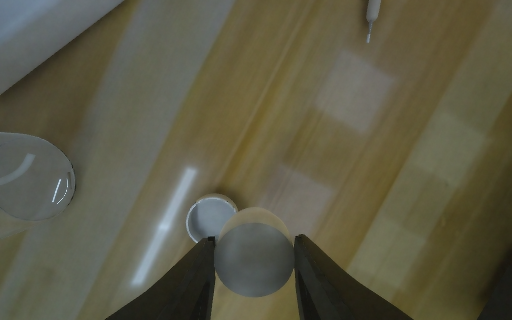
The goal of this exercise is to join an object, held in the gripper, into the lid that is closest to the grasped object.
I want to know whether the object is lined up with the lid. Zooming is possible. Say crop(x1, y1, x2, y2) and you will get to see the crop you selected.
crop(110, 100, 330, 320)
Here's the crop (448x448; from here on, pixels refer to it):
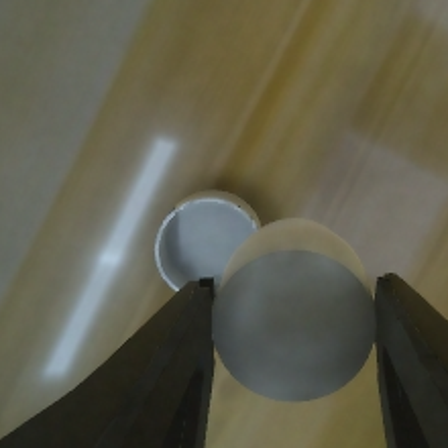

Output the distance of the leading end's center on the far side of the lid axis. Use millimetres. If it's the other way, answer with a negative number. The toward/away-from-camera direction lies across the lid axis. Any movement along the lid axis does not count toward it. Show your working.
Leading end at [294, 272], lid at [208, 250]
Gap along the axis ≈ 27.1 mm
Pushed straight in, it lands at [288, 235]
Its miss has a component of 20.4 px to the near side
Scale that way ≈ 3.09 px/mm
Offset = 20.4 / 3.09 = 6.6 mm
Answer: -6.6

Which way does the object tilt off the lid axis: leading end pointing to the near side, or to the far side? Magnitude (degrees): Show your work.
If it were straight, the object would be seen about 24° from end-on
It's seen about 26° from end-on
Its back end leans 26 - 24 = 2° to the far side, so its leading end points to the near side
Answer: near side, 2 degrees

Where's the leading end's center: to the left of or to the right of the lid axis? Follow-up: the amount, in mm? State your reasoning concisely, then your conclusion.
Leading end at [294, 272], lid at [208, 250]
Gap along the axis ≈ 27.1 mm
Pushed straight in, it lands at [288, 235]
Its miss has a component of 78.0 px right
Scale that way ≈ 3.19 px/mm
Offset = 78.0 / 3.19 = 24.5 mm
Answer: right, 24.5 mm
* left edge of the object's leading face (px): [238, 266]
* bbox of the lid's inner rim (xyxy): [158, 201, 258, 297]
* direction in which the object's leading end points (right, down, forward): [0.00, -0.13, 0.99]
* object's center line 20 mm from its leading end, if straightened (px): [301, 313]
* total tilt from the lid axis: 5 degrees
